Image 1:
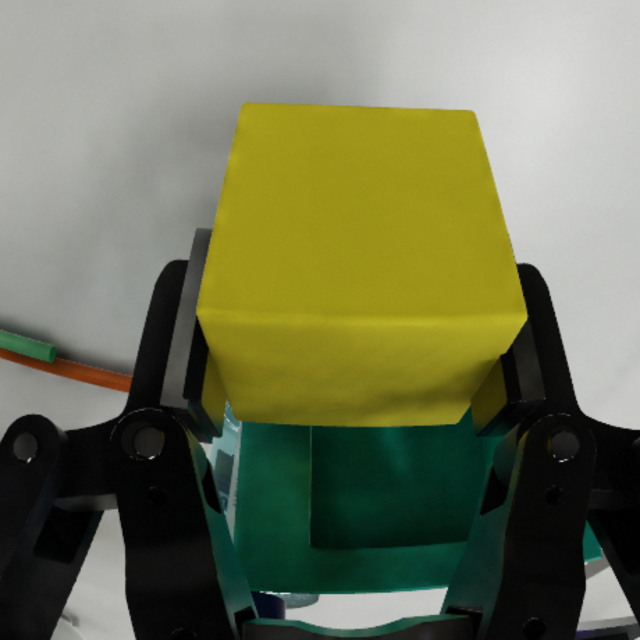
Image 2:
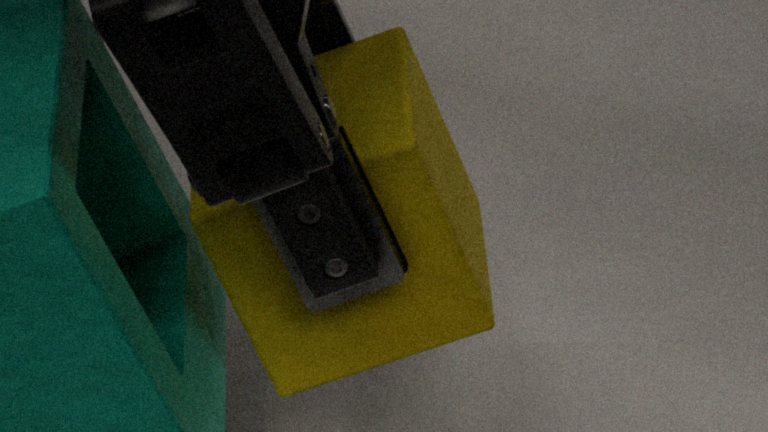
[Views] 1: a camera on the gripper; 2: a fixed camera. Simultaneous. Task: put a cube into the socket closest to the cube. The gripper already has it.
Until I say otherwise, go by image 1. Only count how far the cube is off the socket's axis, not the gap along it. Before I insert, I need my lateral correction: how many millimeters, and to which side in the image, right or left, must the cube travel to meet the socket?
24.1 mm, right
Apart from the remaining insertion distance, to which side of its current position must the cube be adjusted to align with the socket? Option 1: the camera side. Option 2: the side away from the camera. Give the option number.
1
